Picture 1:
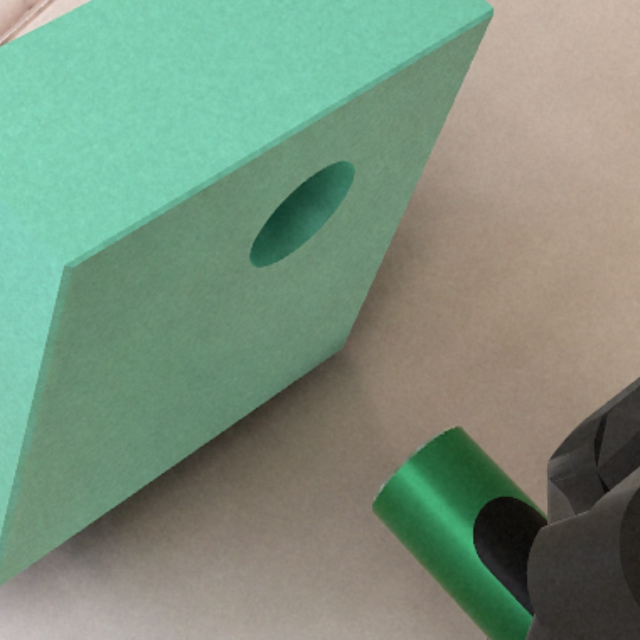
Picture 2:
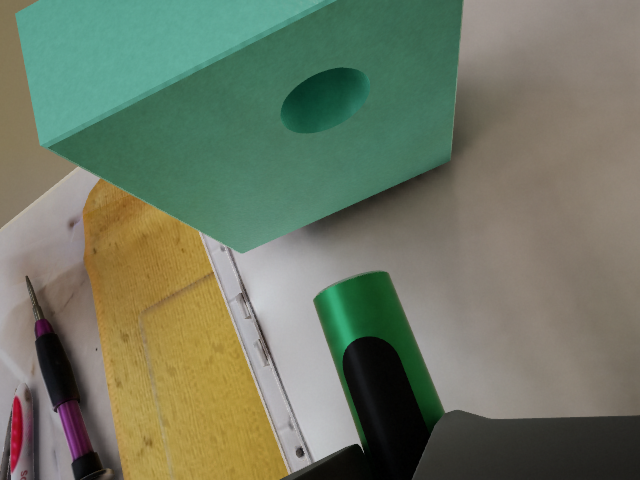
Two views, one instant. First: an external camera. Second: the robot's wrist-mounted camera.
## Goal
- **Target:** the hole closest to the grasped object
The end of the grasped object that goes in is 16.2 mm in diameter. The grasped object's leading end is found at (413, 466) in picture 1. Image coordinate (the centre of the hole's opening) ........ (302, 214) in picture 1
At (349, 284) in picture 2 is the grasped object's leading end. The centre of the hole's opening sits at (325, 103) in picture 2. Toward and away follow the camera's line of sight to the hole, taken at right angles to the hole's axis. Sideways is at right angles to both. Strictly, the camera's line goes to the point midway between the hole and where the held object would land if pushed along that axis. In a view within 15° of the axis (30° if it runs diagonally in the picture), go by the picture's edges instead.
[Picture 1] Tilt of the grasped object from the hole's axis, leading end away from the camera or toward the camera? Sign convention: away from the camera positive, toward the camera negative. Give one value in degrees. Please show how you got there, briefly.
If it were straight, the grasped object would be seen about 79° from end-on
It's seen about 78° from end-on
Its rear end leans 79 - 78 = 1° toward the camera, so its leading end points away from the camera
=> 1
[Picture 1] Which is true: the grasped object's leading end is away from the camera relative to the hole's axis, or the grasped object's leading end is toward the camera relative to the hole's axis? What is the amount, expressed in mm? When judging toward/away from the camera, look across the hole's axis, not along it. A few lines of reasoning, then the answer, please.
Picture 1: leading end at (413, 466), hole at (302, 214)
Picture 2: leading end at (349, 284), hole at (325, 103)
Let g be the gap along the axis, d the offset away from picture 1's camera, and s the offset to the right in picture 1
s ≈ -13.1 mm
In picture 1 it looks 33.0 mm out along the axis: 0.95 g + 0.32 d + 0.01 s = 33.0
In picture 2 it looks -10.2 mm across the axis (right is positive): 0.56 d + 0.83 s = -10.2
Solving: g = 34.5 mm, d = 1.2 mm
=> 1.2 mm away
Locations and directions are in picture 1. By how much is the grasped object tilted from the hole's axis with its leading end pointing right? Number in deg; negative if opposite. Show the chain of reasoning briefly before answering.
Leading end at (413, 466)
10 mm back along its center line: (467, 523)
If it were straight, that would be at (468, 522)
The difference has a component of 1.1 px left
At about 7.86 px/mm, that's 1.1 / 7.86 = 0.1 mm
Its rear end leans asin(0.1 / 10) = 1° that way, so its leading end points right
=> 1
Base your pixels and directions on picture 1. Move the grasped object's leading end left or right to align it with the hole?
Right
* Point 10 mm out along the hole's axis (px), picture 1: (353, 264)
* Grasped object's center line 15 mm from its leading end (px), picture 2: (377, 358)
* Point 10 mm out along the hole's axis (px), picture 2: (343, 143)
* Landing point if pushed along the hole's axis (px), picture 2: (292, 142)
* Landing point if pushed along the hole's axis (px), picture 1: (236, 284)
